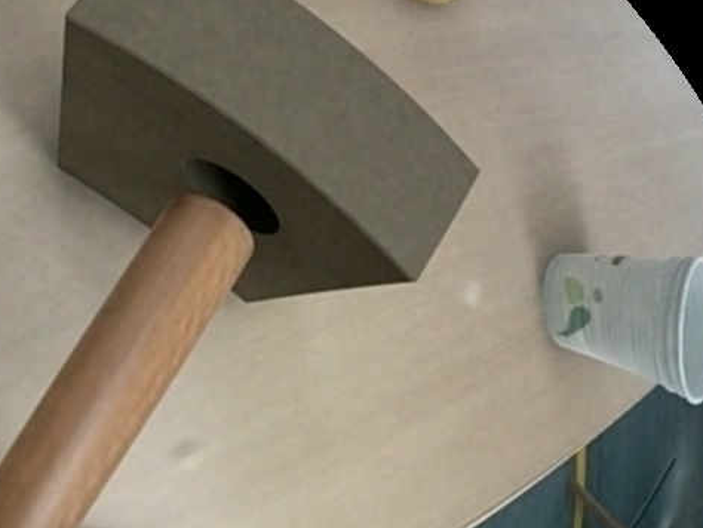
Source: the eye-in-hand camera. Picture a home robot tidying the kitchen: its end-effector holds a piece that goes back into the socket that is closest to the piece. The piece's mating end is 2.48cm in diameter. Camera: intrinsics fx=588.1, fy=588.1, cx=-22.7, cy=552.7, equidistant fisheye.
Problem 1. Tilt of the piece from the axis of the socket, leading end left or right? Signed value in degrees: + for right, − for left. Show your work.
Leading end at x=214, y=221
50 mm back along its center line: x=117, y=373
If it were straight, that would be at x=107, y=370
The difference has a component of 9.9 px right
At about 4.0 px/mm, that's 9.9 / 4.0 = 2.5 mm
Its tail end leans asin(2.5 / 50) = 3° that way, so its leading end points left
So: -3

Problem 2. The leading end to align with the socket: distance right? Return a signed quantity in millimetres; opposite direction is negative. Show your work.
Leading end at x=214, y=221, socket at x=229, y=197
Gap along the axis ≈ 8.0 mm
Pushed straight in, it lands at x=230, y=200
Its miss has a component of 1.9 px right
Scale that way ≈ 3.91 px/mm
Offset = 1.9 / 3.91 = 0.5 mm
So: -0.5

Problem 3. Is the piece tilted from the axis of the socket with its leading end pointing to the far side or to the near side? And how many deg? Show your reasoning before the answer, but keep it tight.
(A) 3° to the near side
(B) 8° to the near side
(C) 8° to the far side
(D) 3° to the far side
If it were straight, the piece would be seen about 71° from end-on
It's seen about 63° from end-on
Its tail end leans 71 - 63 = 8° to the near side, so its leading end points to the far side
So: C
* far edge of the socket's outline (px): x=218, y=212
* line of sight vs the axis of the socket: 68°
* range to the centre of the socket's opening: 16.4 cm
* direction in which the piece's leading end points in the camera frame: [0.53, -0.82, -0.21]
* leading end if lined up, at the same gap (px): x=214, y=218
